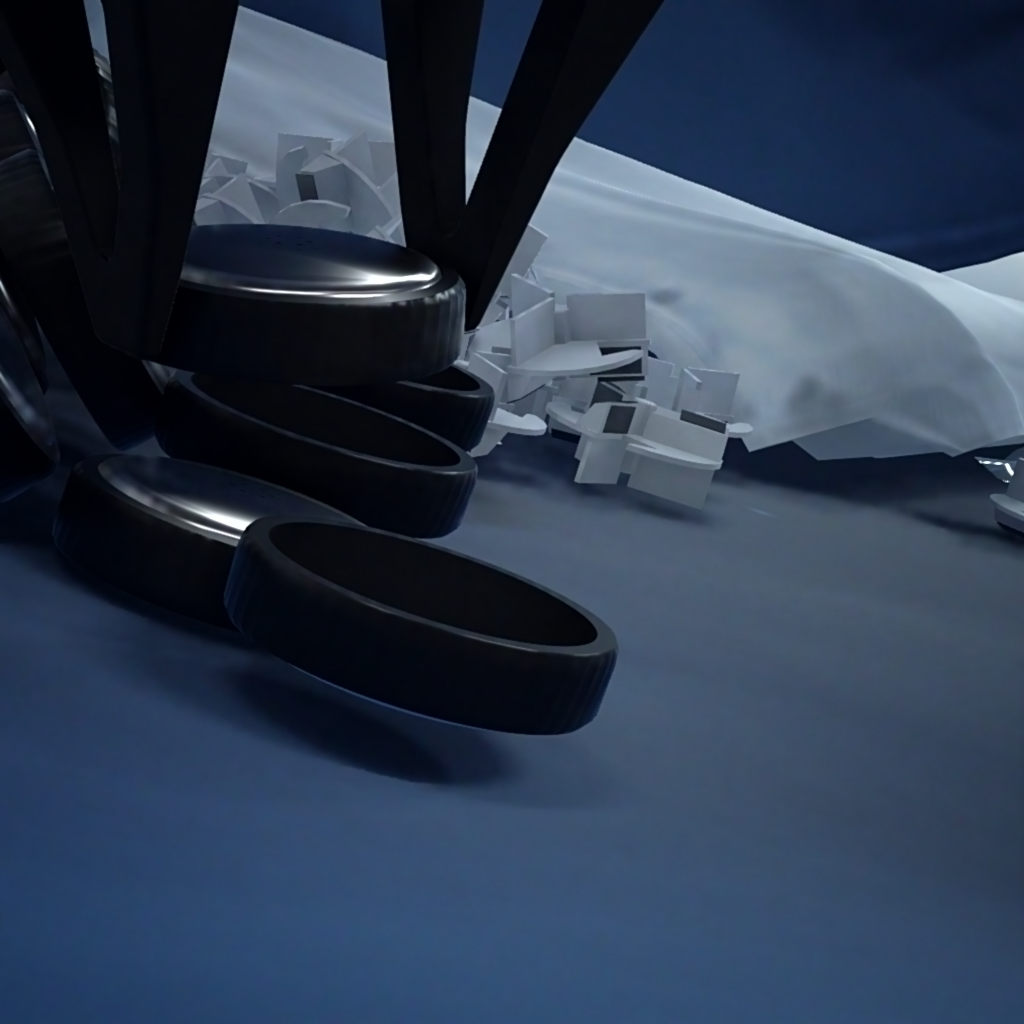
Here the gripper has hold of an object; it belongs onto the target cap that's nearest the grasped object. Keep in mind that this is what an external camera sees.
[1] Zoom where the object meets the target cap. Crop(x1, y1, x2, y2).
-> crop(0, 0, 630, 630)
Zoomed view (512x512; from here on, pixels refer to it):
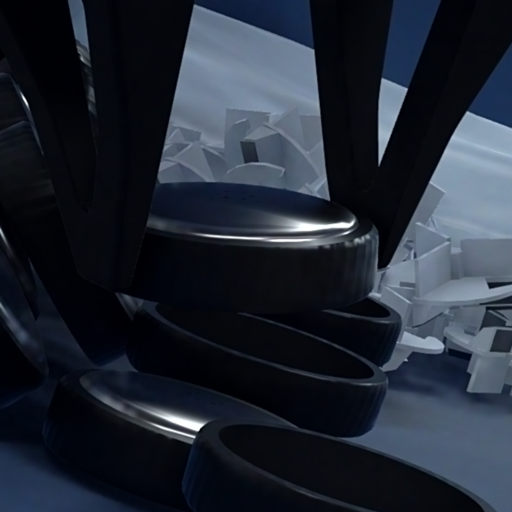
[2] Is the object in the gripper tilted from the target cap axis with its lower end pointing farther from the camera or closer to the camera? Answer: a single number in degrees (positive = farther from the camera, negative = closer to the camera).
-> 6
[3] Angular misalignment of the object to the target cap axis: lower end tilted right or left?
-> Right
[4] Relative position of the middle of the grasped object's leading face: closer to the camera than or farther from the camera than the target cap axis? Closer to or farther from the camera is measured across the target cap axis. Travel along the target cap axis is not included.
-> Farther
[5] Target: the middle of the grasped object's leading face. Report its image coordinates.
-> (229, 277)
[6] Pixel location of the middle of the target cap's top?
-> (204, 398)
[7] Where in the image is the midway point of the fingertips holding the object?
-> (237, 273)
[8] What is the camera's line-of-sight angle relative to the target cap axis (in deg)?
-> 79 degrees
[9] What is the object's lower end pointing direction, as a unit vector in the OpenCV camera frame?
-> [-0.09, 0.96, 0.28]
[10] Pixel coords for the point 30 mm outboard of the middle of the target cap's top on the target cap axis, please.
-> (250, 253)
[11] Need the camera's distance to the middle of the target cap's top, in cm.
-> 52.5 cm
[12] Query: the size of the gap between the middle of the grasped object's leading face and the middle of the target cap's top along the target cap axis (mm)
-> 24 mm
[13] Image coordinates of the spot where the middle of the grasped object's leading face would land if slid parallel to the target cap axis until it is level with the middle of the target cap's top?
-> (193, 392)
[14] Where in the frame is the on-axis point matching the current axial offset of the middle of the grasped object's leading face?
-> (241, 282)
